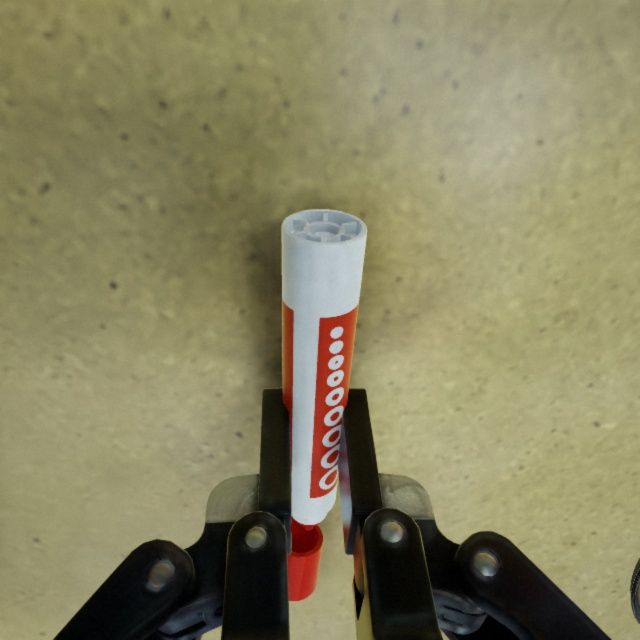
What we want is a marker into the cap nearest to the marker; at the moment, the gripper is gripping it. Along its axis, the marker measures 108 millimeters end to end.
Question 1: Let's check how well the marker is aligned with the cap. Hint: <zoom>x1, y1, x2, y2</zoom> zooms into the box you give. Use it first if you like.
<zoom>230, 420, 410, 600</zoom>
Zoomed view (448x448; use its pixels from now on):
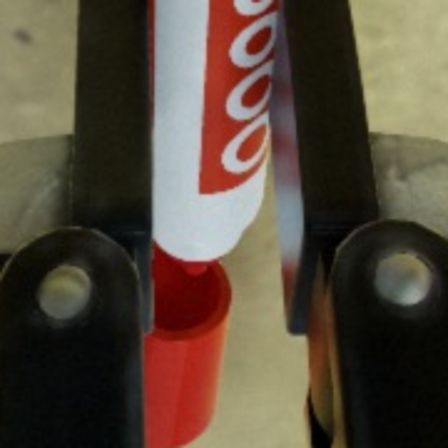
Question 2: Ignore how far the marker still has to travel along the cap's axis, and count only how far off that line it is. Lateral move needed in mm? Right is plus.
-2.3 mm
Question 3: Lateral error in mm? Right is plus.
2.3 mm
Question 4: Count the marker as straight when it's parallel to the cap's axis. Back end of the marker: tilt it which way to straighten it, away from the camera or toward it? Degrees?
Away from the camera, 6°
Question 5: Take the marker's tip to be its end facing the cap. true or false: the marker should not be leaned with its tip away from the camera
true
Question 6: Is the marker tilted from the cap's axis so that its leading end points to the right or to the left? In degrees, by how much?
Right, 4°
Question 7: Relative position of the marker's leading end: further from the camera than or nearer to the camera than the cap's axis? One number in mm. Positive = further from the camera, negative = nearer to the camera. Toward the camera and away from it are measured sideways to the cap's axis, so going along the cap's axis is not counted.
-2.5
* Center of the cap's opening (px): [173, 288]
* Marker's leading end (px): [194, 264]
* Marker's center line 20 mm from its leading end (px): [199, 169]
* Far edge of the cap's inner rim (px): [179, 248]
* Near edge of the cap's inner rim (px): [165, 330]
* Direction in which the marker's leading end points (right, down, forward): [-0.05, 0.82, 0.57]
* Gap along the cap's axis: 8.6 mm
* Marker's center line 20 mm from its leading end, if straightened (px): [212, 156]
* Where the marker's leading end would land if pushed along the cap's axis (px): [186, 306]
